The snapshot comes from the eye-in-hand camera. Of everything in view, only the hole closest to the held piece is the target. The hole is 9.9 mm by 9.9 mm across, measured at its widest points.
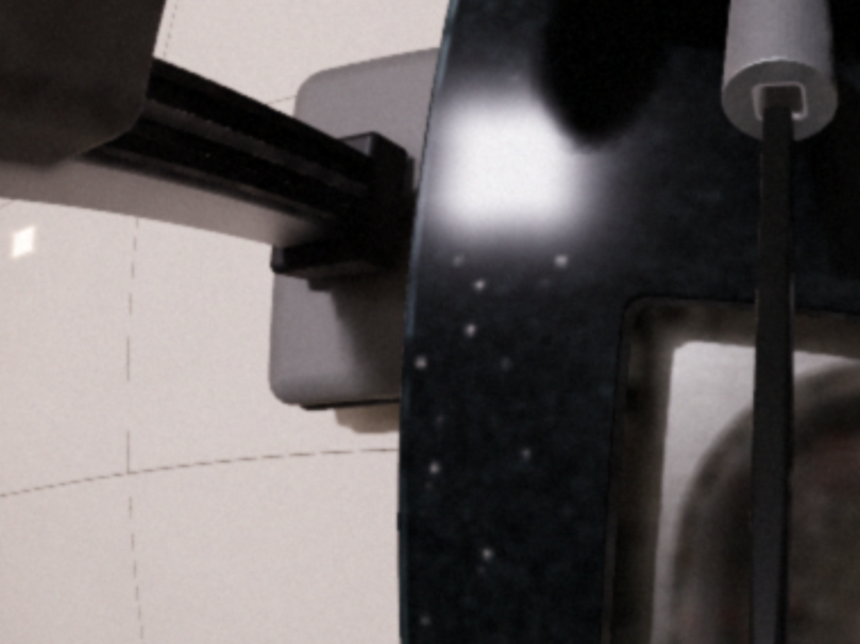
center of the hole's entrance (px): (779, 102)
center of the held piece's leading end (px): (778, 115)
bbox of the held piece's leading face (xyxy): [761, 103, 794, 126]
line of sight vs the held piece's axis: 33 degrees
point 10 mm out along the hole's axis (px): (779, 125)
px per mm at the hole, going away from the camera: 3.3
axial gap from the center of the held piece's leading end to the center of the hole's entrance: 12 mm
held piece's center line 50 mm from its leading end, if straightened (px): (777, 265)
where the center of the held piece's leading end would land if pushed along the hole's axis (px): (778, 88)
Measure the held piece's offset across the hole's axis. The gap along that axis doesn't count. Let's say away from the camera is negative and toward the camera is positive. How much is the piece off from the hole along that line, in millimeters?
+4 mm
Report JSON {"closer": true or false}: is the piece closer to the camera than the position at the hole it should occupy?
{"closer": true}
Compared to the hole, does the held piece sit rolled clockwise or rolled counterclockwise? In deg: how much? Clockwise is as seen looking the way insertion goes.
Hard to tell from this view: probably between 19 degrees clockwise and 9 degrees counterclockwise. A closer look or another angle would help.
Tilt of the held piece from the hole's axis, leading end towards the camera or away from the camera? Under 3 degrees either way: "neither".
neither
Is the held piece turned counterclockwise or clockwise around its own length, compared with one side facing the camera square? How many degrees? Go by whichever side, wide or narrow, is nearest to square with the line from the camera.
Unclear from this view: somewhere between 0 degrees and 28 degrees counterclockwise. I'd look again from closer, or from another side.
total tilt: 1 degree
